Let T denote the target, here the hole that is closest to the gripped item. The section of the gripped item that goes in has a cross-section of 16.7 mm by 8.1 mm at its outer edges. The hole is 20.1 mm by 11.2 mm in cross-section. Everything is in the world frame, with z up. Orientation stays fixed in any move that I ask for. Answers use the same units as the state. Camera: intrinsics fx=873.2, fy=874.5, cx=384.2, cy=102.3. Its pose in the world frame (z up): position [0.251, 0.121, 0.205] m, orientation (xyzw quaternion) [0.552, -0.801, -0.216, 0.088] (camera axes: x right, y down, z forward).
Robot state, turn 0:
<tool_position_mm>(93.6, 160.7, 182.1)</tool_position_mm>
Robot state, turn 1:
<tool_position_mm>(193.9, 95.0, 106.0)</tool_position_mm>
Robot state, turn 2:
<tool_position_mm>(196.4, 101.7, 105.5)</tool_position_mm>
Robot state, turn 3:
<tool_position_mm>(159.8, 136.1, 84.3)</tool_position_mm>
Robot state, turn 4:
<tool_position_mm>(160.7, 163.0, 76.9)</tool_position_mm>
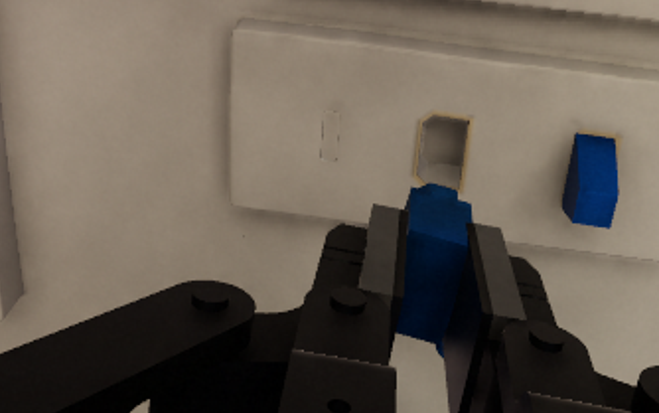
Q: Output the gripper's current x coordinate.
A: 160.7
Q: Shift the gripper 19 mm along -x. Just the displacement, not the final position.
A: (-19.0, 0.0, 0.0)
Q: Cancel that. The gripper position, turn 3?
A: (159.8, 136.1, 84.3)
